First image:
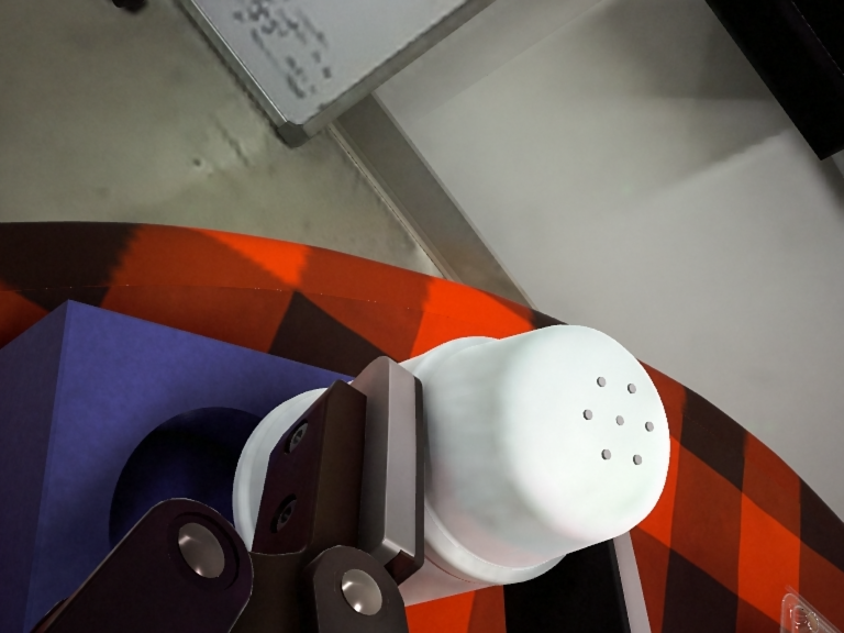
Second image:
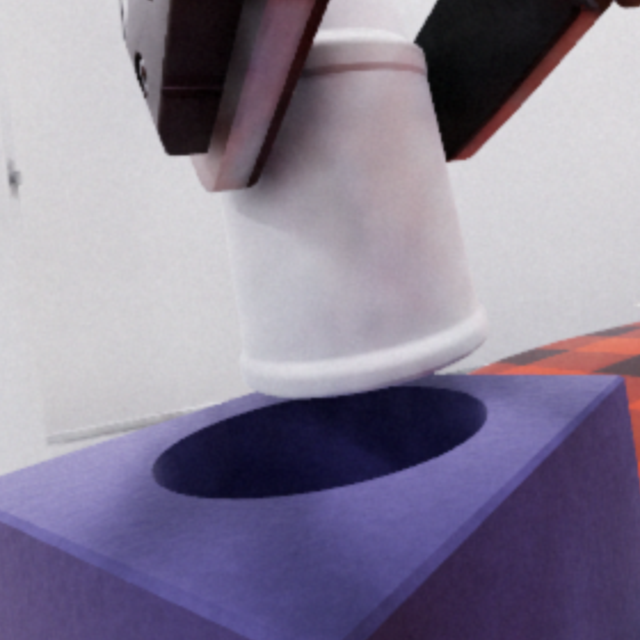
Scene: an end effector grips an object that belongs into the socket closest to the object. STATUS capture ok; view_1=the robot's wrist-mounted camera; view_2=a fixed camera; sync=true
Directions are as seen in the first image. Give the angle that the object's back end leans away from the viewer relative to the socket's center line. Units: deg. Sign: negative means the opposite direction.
-8
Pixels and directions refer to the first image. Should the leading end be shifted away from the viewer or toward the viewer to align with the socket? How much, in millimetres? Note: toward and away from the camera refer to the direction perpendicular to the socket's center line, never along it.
toward, 19.2 mm
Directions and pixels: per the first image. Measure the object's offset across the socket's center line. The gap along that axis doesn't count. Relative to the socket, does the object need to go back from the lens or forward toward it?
Forward toward the lens, 19.2 mm.
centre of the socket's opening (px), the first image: (230,531)
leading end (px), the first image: (338,504)
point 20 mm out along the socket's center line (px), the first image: (296,512)
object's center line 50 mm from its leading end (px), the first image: (507,454)
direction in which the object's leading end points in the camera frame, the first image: [-0.56, 0.29, 0.77]
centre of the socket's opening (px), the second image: (326,427)
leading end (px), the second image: (367,349)
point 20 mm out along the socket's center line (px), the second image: (308,286)
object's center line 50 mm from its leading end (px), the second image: (313,61)
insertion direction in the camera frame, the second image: [0.13, 0.99, -0.04]
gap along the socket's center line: 7.5 mm
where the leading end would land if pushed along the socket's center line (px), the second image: (373,392)
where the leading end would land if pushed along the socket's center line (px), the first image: (314,510)
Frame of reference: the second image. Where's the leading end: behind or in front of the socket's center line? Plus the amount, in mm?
behind, 17.5 mm
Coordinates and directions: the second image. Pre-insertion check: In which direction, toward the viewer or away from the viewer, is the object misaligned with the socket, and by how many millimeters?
Away from the viewer, 17.5 mm
